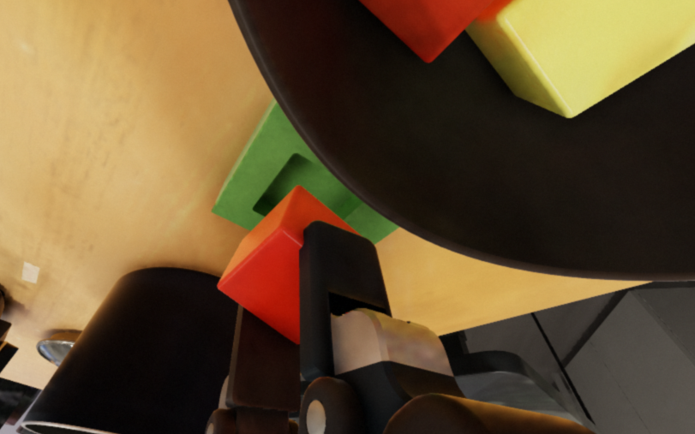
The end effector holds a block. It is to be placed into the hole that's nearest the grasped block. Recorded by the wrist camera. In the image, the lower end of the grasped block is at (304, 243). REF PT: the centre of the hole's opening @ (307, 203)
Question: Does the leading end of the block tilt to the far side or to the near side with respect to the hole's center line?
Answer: Far side
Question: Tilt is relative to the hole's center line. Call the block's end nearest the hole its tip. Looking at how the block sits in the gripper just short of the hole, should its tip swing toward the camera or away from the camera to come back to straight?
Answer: Its tip should swing 10° toward the camera.
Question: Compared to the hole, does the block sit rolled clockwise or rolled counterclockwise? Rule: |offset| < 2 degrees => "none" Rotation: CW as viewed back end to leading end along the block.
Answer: Clockwise
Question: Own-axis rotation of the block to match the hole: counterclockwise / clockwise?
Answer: Counterclockwise
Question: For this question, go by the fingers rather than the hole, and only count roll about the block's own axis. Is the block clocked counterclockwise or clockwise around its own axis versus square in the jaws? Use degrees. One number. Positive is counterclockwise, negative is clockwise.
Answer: -5
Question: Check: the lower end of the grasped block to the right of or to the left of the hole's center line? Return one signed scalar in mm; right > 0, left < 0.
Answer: 0.2
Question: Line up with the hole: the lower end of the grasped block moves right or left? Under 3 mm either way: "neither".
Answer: neither
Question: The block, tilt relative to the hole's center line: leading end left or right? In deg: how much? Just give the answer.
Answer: Right, 6 degrees
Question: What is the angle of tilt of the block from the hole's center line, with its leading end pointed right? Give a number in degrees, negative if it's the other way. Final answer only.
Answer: 6
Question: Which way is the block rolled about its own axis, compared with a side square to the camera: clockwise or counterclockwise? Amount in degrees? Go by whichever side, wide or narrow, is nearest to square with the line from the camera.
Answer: Clockwise, 29 degrees
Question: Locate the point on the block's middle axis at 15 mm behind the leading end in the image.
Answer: (296, 271)
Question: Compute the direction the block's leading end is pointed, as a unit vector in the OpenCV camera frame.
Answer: [0.25, -0.51, 0.82]
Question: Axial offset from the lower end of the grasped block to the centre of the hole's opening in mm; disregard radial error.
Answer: 22.3 mm
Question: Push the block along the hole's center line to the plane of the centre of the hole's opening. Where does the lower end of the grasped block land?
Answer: (307, 203)
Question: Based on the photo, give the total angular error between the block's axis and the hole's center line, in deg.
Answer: 12 degrees
